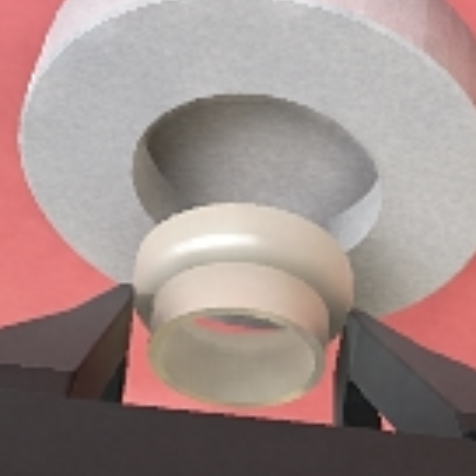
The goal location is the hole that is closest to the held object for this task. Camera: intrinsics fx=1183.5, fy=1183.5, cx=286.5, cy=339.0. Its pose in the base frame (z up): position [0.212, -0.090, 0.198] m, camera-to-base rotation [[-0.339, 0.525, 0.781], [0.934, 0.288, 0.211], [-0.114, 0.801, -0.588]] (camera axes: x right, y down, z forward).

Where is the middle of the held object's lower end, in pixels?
[243, 276]

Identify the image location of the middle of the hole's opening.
[255, 189]

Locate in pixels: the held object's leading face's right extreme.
[350, 288]

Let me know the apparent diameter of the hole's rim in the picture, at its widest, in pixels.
252

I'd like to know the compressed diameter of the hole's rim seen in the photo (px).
173

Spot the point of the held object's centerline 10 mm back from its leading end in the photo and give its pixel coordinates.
[240, 322]

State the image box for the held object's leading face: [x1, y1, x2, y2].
[136, 203, 351, 338]

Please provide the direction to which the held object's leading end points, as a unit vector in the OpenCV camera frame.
[0.04, -0.82, 0.58]

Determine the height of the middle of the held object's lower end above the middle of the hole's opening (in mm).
8.7

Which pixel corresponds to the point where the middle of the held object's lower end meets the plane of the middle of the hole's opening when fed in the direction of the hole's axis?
[250, 238]

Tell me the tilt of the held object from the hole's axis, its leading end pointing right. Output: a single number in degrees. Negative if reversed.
-4

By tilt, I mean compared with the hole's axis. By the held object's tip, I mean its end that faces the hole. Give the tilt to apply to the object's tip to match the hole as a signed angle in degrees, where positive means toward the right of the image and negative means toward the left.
+4°

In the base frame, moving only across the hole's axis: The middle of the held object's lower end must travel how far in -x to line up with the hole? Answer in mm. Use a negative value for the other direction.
12.7

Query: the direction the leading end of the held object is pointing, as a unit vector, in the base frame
[0.01, -0.07, -1.00]

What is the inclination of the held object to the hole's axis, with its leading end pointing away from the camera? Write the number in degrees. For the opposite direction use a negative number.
0

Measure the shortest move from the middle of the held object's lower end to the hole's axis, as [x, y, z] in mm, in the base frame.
[-12.7, -3.2, 0.0]

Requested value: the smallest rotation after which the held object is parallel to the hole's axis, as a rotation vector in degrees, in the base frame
[4, 0, 0]

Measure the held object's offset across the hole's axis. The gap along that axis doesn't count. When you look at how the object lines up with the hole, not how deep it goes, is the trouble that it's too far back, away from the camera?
Yes

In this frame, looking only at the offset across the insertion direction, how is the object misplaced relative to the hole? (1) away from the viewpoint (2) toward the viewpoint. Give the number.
1
